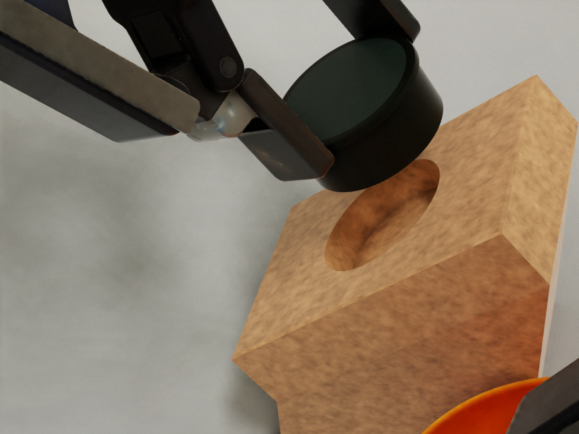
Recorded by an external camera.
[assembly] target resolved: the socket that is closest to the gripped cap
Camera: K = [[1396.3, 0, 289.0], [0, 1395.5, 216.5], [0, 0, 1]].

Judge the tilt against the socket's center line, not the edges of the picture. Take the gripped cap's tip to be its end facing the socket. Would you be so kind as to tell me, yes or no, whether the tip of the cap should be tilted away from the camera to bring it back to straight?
No

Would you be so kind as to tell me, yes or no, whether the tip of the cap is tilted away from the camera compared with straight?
Yes

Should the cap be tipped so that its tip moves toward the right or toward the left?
Its tip should move toward the right.

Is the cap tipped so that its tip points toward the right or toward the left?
Its tip points toward the left.

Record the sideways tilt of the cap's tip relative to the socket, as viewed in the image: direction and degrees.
Left, 6°

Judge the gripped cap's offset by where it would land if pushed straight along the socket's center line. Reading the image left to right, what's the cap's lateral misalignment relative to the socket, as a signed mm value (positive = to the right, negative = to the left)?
+15 mm
